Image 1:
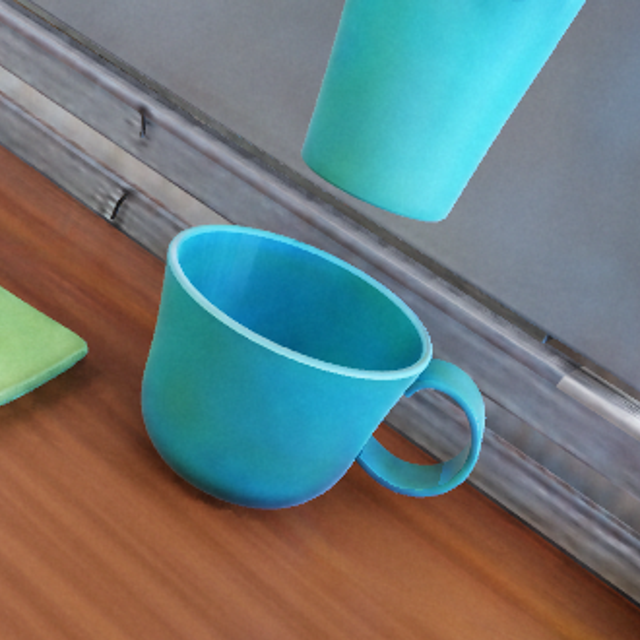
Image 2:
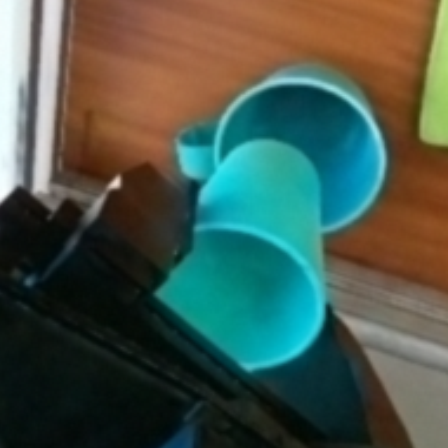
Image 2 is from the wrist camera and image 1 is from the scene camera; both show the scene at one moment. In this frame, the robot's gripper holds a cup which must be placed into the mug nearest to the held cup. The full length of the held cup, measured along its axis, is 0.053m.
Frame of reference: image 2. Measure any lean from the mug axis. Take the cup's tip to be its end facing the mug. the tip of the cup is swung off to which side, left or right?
left
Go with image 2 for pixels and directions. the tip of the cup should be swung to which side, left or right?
right
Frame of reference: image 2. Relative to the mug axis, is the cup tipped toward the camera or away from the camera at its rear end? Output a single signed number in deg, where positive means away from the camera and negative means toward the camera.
2.7
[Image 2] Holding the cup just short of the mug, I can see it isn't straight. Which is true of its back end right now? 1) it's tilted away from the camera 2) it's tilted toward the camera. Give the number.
1
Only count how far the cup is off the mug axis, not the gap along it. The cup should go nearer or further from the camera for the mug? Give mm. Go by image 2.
Further, 3.8 mm.
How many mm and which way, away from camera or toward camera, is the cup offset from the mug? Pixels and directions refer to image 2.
3.8 mm toward the camera.
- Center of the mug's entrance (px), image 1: (303, 293)
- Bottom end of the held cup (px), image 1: (372, 187)
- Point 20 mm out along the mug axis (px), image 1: (342, 207)
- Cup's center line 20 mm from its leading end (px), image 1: (418, 85)
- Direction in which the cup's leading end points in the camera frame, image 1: [-0.36, 0.82, 0.44]
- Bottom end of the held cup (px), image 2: (269, 183)
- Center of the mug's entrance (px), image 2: (297, 162)
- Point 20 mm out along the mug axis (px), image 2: (288, 189)
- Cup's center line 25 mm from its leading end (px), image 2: (253, 231)
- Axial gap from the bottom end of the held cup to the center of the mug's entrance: 27.8 mm
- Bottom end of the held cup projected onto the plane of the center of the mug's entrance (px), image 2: (283, 146)
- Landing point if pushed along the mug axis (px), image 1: (315, 311)
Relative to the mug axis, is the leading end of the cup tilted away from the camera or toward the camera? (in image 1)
Toward
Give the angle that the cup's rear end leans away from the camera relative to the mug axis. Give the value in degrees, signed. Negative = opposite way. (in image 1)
3.2
